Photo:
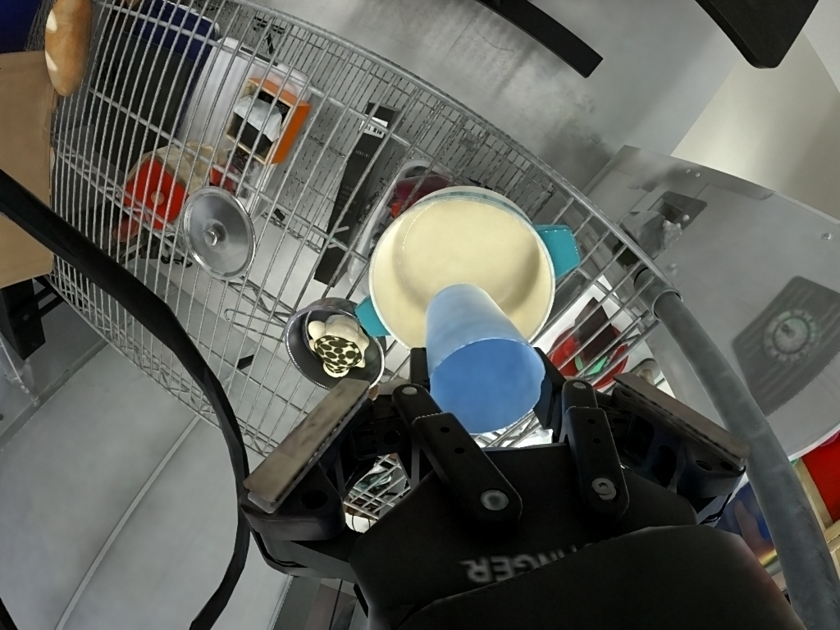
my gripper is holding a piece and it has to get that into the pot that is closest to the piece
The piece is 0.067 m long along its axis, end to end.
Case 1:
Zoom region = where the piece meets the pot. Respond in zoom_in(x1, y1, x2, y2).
zoom_in(250, 50, 650, 450)
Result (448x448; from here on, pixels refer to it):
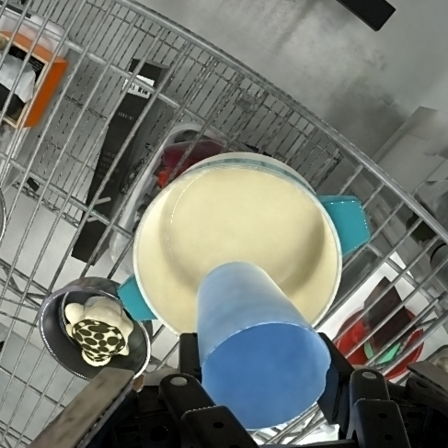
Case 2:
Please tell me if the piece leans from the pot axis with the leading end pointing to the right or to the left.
Left
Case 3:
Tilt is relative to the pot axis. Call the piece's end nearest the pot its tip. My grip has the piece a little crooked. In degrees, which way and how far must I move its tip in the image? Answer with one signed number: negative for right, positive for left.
-13°
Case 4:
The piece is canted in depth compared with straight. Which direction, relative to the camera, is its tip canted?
Away from the camera
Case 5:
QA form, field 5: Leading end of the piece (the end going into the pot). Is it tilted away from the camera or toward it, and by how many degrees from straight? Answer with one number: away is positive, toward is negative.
5°
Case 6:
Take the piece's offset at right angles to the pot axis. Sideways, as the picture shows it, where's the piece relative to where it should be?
Too far right
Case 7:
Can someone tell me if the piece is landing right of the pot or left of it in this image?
It's landing right of it.
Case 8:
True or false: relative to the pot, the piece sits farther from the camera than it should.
False
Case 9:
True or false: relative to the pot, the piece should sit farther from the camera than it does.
True
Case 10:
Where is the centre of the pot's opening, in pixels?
(235, 270)
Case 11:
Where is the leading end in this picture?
(235, 296)
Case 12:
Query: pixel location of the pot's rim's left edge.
(136, 255)
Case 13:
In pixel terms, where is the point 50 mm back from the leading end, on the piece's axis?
(256, 355)
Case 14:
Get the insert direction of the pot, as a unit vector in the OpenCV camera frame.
[0.17, -0.50, 0.85]
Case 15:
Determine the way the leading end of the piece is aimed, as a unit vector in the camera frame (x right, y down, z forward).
[-0.07, -0.45, 0.89]
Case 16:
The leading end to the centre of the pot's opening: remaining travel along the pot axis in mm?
40.6 mm
